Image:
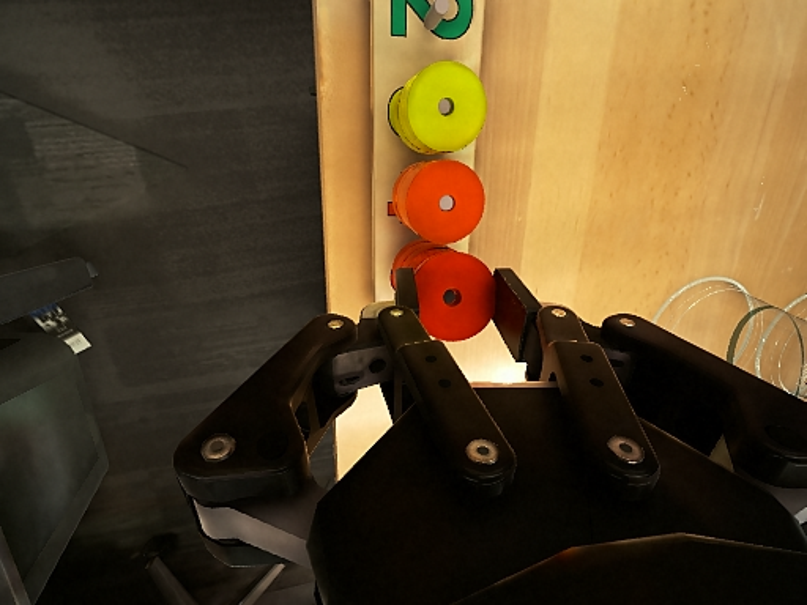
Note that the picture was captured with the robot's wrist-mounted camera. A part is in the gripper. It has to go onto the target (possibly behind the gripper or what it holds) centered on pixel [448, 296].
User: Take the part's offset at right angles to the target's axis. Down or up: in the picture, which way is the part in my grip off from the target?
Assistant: up

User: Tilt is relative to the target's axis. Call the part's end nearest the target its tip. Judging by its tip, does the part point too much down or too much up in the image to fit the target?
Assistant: down

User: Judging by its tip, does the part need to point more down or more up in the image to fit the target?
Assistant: up

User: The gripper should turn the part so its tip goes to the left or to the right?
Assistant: So the tip goes to the left.

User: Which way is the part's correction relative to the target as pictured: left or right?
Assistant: Right

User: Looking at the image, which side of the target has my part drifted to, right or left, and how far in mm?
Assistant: Left, 2.3 mm
